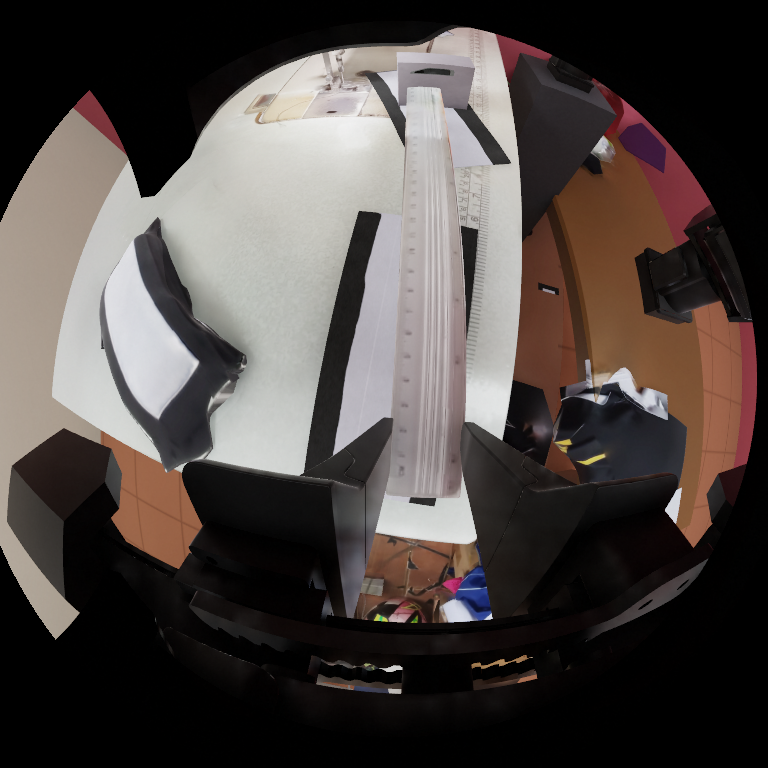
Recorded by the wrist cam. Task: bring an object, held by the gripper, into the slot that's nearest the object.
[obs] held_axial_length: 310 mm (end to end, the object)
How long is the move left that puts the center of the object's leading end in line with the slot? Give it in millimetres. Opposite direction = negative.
-11

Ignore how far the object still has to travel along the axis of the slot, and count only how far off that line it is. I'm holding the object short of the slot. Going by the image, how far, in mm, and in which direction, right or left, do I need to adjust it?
11 mm, right

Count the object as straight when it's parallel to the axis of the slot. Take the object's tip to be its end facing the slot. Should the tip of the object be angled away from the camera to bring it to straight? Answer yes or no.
no

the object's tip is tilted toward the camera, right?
no

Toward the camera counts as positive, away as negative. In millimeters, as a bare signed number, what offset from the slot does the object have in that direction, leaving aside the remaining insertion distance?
-3

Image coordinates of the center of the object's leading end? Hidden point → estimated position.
(423, 87)

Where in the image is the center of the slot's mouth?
(432, 71)

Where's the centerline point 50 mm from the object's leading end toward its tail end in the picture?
(425, 108)

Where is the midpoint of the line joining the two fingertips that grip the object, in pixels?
(421, 432)

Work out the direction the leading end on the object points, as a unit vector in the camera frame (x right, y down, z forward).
[0.06, -0.99, 0.15]

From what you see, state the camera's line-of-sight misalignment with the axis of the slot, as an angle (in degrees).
26°

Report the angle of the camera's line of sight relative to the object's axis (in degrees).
22°

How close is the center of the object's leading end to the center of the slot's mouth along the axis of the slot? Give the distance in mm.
Can't tell exactly from this far: roughly 6 to 40 mm. A closer look would help.

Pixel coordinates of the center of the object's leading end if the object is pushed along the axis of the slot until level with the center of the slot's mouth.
(421, 74)
